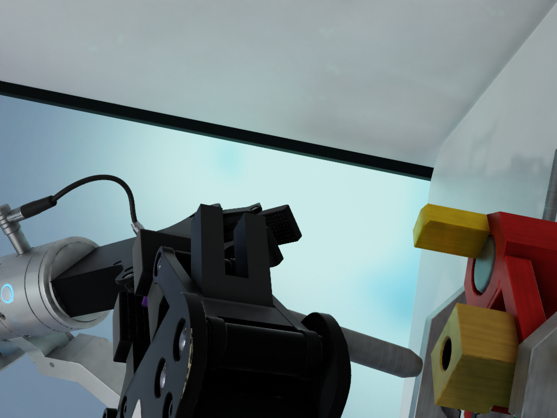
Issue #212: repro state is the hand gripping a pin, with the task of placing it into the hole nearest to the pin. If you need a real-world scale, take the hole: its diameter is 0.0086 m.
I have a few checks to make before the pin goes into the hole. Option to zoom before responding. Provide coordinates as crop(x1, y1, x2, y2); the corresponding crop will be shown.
crop(330, 258, 490, 418)
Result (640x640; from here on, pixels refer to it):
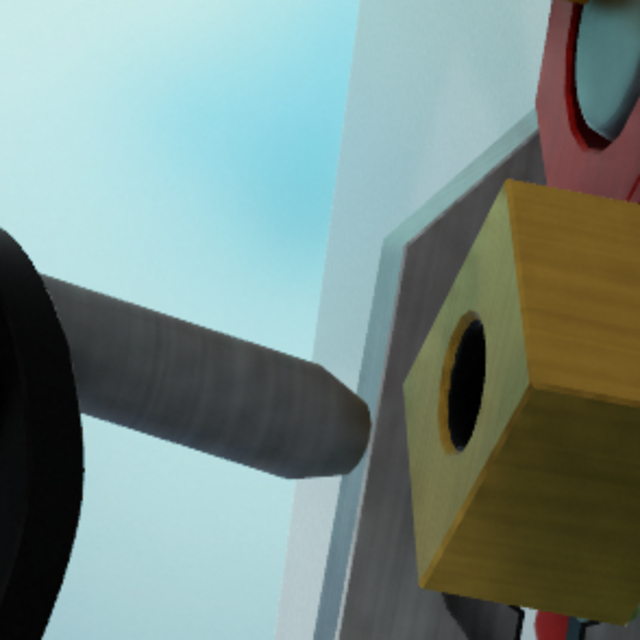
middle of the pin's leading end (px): [355, 438]
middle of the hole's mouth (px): [463, 384]
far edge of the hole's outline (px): [445, 381]
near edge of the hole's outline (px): [481, 387]
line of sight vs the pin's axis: 67°
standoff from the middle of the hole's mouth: 8 mm
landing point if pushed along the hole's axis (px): [471, 461]

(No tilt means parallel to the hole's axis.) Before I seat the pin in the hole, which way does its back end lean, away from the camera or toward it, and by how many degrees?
Toward the camera, by 9 degrees.

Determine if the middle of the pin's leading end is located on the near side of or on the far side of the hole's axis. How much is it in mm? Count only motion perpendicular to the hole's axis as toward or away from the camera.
near side, 4 mm

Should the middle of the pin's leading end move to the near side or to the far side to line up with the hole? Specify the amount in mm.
far side, 4 mm

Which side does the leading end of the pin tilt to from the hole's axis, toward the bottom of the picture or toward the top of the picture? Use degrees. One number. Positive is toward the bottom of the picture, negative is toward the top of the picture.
+6

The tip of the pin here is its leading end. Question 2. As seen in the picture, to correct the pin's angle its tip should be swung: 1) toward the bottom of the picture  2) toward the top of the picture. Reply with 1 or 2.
2
